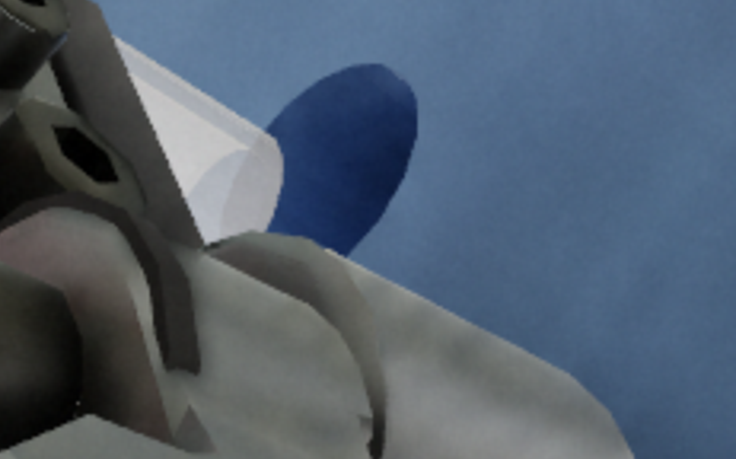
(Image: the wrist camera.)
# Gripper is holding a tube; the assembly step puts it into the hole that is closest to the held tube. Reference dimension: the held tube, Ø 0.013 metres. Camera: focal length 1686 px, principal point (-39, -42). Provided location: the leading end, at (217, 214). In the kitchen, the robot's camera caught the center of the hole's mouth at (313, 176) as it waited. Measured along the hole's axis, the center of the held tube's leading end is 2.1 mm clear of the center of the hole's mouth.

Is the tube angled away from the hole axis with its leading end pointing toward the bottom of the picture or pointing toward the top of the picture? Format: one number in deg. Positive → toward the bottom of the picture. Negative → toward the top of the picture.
-3.7
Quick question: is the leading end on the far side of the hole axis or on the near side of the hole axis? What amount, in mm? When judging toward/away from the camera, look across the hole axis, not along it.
Far side, 3.5 mm
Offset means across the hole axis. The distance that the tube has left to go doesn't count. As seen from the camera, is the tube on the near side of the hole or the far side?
far
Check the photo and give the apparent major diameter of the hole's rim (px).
268 px
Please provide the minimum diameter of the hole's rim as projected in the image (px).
144 px
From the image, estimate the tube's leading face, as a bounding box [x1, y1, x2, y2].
[155, 130, 282, 301]
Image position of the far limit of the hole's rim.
(257, 138)
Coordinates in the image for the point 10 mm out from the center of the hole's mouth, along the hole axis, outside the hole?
(204, 94)
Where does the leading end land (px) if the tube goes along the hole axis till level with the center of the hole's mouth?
(239, 230)
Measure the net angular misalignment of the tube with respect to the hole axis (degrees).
3.8°
